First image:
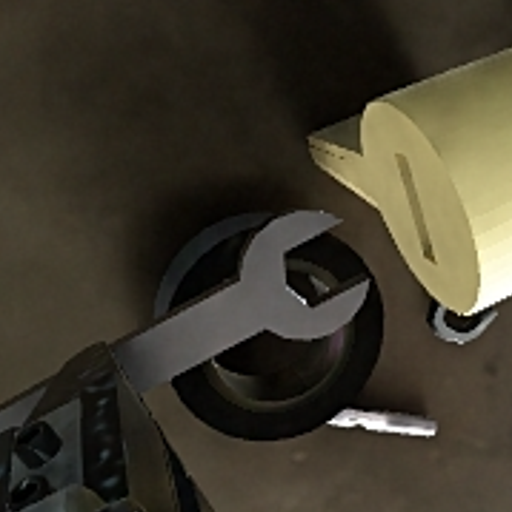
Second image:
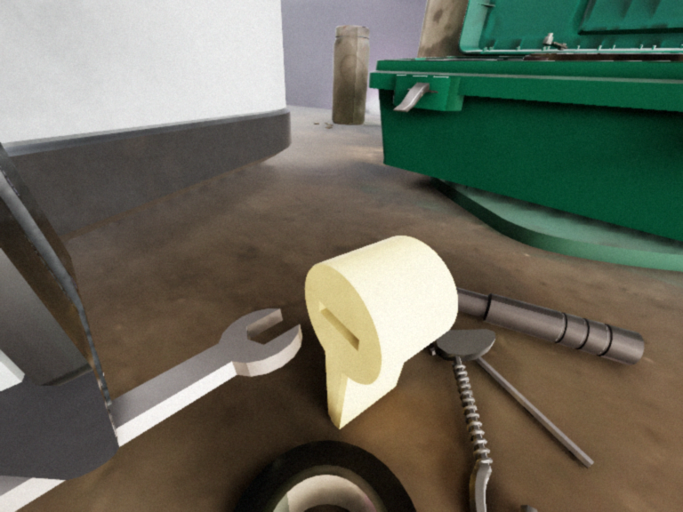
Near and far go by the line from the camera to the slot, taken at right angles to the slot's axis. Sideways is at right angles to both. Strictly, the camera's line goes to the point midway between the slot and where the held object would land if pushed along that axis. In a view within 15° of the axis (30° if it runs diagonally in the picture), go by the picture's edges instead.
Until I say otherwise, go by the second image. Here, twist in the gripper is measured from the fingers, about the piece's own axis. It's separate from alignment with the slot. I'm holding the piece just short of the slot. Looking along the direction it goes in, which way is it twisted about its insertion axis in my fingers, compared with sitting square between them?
Counterclockwise
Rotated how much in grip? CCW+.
+10°
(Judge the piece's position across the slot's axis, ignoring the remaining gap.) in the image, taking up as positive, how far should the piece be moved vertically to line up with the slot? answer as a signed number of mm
-7.1 mm
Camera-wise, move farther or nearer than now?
Farther
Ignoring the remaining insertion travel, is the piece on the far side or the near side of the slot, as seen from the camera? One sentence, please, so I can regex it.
It is on the near side.
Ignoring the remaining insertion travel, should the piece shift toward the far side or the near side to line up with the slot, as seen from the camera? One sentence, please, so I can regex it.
It should shift toward the far side.
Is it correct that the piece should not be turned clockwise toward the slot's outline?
No
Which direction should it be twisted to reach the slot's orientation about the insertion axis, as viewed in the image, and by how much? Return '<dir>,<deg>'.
clockwise,10
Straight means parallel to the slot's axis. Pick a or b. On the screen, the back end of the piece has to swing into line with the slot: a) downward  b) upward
b
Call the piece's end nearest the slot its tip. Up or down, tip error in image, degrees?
Up 5°
